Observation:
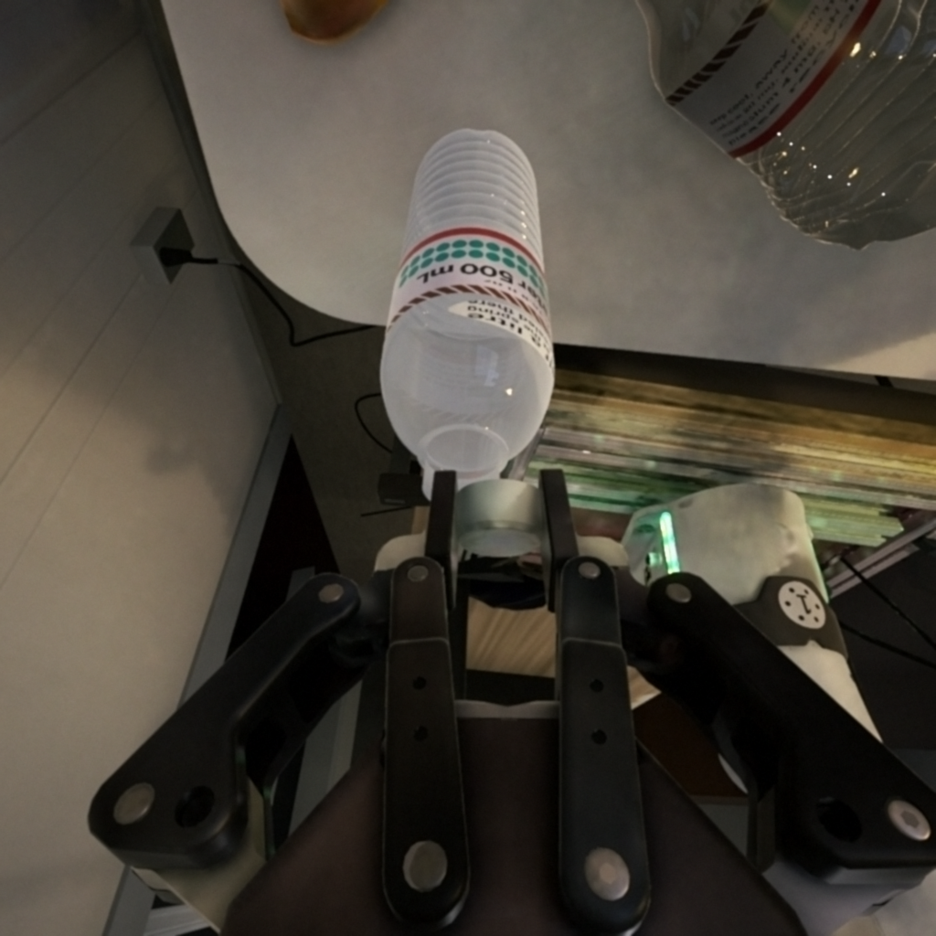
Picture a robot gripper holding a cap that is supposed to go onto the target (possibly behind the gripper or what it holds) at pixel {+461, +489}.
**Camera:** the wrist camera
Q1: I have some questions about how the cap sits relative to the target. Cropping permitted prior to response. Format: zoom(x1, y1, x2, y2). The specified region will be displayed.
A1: zoom(390, 360, 700, 670)
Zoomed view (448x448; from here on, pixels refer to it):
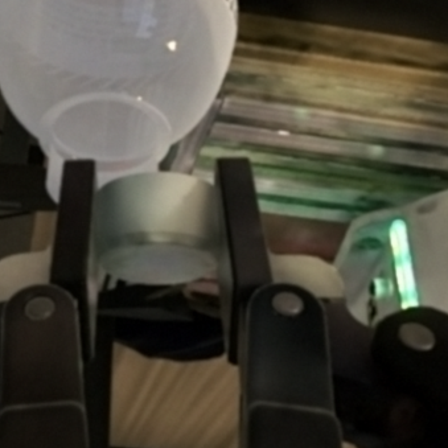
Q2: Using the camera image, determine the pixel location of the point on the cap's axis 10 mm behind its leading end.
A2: [158, 245]
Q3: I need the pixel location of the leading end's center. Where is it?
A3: [158, 201]
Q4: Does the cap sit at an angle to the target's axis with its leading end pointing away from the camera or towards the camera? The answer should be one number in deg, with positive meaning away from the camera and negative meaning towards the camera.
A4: -8
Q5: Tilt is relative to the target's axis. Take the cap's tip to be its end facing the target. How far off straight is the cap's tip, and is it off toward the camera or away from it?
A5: 8°, toward the camera
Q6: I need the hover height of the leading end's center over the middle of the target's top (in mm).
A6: 3.7 mm
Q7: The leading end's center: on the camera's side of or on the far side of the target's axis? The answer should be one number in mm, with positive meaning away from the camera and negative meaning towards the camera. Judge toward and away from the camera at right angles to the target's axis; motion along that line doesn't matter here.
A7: -0.7
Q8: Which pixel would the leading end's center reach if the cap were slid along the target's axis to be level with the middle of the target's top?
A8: [158, 186]
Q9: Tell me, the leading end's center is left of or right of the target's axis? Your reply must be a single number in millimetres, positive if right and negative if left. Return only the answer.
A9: 12.1
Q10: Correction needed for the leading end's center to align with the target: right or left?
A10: Left
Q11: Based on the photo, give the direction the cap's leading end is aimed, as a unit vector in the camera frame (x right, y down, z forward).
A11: [0.03, -0.88, 0.48]
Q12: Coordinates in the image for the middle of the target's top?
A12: [102, 187]
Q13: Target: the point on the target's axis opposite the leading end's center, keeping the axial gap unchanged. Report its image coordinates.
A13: [101, 202]
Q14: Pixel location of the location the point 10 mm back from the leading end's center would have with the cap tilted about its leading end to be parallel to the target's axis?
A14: [158, 242]
